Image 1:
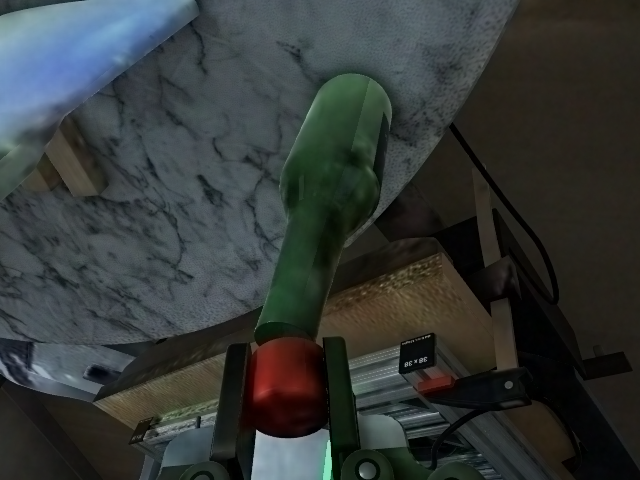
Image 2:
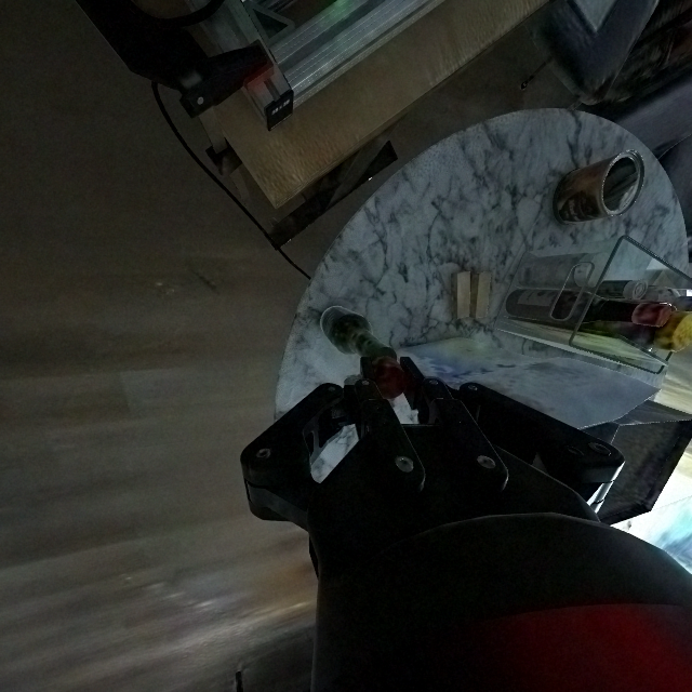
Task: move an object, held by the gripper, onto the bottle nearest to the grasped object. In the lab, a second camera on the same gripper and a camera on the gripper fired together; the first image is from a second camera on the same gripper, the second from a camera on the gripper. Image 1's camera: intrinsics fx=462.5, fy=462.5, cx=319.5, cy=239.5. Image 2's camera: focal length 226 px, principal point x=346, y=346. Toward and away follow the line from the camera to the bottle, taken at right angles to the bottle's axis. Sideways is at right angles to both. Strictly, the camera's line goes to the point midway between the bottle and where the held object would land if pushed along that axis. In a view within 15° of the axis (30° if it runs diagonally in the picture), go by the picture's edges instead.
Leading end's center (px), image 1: x=290, y=363
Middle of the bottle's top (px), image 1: x=283, y=342
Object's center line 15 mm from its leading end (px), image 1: x=290, y=405
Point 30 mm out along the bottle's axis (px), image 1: x=259, y=425
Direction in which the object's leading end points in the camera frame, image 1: [-0.06, -0.59, 0.80]
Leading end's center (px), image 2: x=384, y=371
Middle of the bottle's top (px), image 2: x=384, y=360
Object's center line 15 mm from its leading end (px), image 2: x=388, y=381
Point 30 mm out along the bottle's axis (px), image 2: x=403, y=374
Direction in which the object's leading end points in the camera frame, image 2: [-0.02, -0.34, 0.94]
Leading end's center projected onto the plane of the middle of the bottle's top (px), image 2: x=378, y=366
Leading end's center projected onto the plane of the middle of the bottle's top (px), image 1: x=297, y=335
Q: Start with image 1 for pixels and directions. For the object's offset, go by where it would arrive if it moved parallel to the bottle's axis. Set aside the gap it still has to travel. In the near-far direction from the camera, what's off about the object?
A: It's too near the camera.
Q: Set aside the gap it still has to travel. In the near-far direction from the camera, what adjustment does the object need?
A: Move it farther from the camera.
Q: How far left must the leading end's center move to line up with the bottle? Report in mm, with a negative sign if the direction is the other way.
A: +3.8
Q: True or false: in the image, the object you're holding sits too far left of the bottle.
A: False
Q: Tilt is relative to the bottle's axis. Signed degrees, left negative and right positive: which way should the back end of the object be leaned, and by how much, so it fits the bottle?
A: -12°
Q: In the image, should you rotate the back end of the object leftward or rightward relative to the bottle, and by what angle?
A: Leftward, 12°
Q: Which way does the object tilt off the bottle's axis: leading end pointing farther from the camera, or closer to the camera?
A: Farther
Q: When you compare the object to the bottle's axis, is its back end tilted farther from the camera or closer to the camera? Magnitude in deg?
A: Closer, 7°
